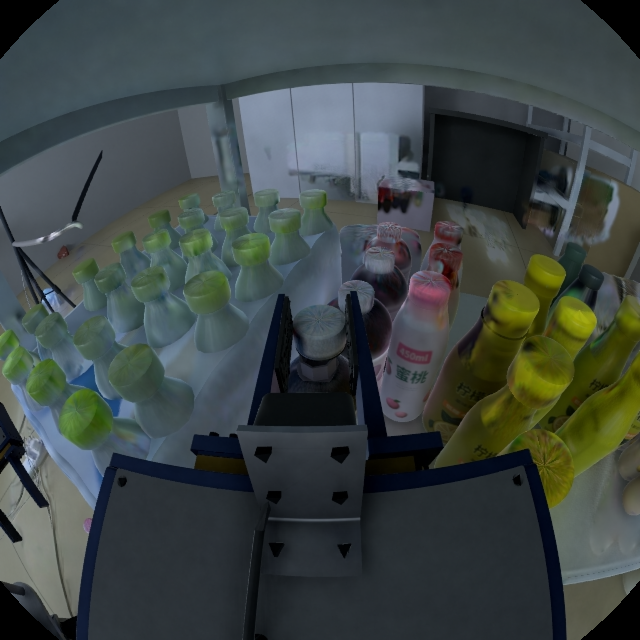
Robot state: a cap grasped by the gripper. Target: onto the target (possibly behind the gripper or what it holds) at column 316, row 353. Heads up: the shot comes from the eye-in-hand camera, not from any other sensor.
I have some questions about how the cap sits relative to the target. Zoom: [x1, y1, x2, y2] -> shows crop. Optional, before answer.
[280, 310, 390, 420]
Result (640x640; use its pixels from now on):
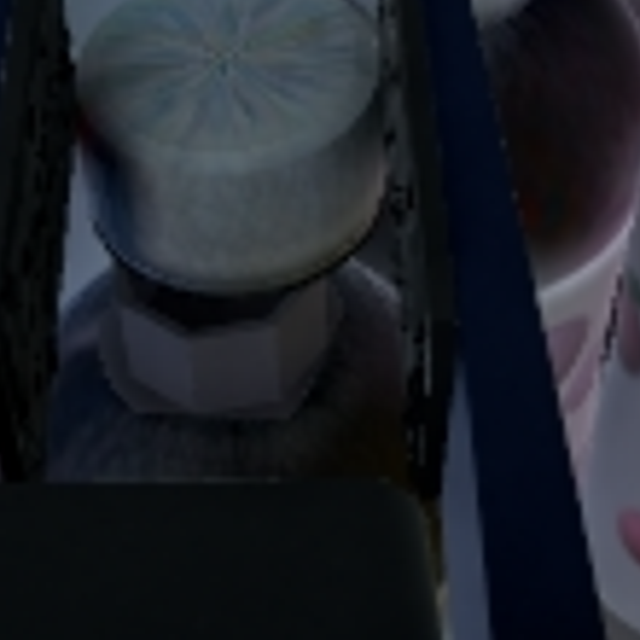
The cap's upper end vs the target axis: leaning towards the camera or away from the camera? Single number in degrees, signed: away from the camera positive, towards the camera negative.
0
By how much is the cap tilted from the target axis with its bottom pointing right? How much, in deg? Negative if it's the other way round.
0
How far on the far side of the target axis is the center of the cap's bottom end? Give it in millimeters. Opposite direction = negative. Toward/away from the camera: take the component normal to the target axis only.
-10
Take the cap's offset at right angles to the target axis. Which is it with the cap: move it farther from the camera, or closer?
Move it farther from the camera, 10 mm.
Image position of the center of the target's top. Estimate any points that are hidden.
(215, 254)
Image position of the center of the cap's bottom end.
(236, 186)
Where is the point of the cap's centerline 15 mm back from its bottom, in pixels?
(226, 83)
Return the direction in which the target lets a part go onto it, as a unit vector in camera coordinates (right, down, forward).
[0.06, 0.74, 0.67]
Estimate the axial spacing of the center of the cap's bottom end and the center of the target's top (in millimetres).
22 mm
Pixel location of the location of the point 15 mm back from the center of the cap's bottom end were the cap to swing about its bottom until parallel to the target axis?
(227, 83)
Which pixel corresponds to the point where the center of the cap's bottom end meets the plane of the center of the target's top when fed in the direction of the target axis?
(248, 314)
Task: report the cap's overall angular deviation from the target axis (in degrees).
0 degrees
